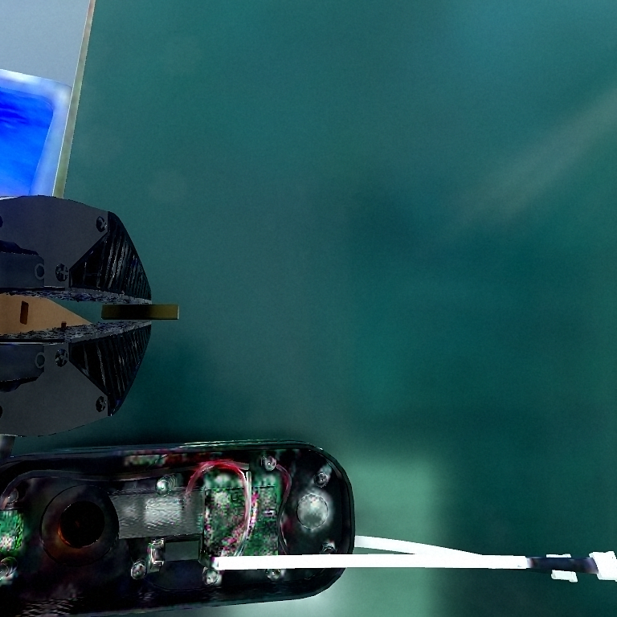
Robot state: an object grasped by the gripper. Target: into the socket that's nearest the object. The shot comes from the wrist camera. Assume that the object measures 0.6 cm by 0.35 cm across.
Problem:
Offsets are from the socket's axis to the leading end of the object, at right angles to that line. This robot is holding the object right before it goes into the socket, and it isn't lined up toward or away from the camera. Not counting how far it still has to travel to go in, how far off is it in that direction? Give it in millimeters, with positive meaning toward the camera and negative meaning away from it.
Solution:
+3.3 mm
